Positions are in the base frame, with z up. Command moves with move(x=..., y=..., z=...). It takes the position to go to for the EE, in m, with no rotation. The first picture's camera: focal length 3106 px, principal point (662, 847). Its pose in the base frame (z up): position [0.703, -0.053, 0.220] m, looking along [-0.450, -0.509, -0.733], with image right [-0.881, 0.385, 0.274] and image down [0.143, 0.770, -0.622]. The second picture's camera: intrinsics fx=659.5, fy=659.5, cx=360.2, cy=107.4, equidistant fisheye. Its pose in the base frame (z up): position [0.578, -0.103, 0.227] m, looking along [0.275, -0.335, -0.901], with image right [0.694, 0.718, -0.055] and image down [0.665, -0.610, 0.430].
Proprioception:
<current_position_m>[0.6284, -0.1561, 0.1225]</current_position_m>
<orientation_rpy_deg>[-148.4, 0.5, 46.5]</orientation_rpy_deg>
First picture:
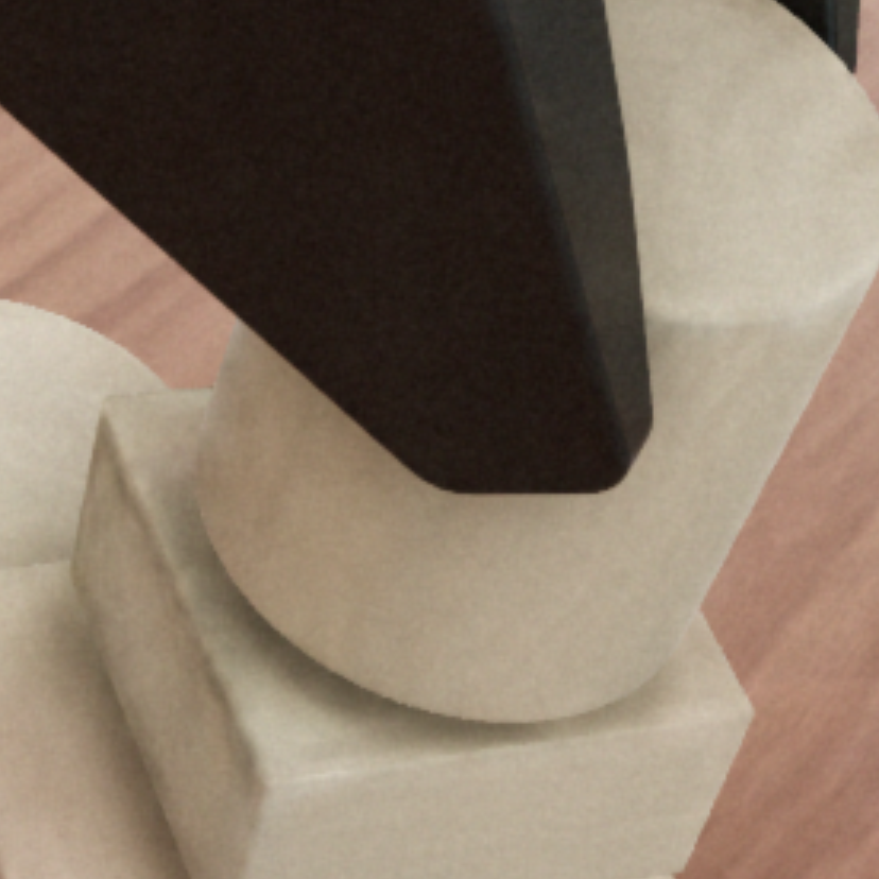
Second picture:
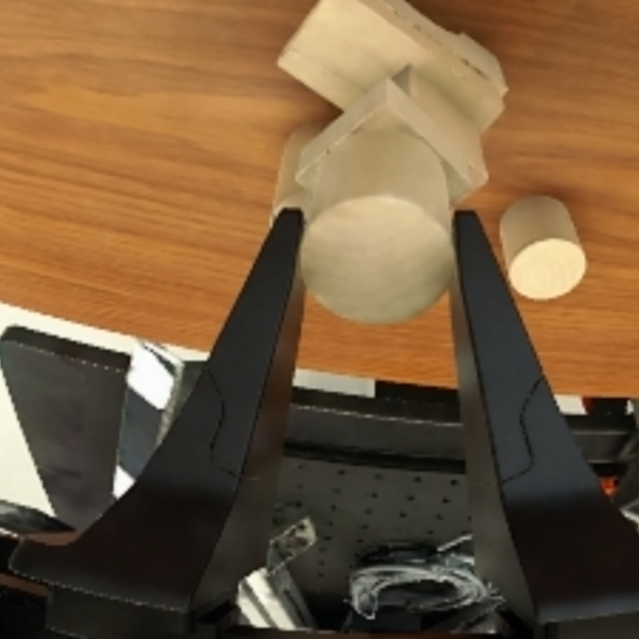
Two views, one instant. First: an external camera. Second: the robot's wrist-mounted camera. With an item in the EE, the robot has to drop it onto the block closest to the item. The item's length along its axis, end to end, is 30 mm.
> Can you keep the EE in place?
move(x=0.6284, y=-0.1561, z=0.1225)

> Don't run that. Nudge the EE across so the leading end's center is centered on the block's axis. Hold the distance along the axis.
move(x=0.6291, y=-0.1562, z=0.1225)
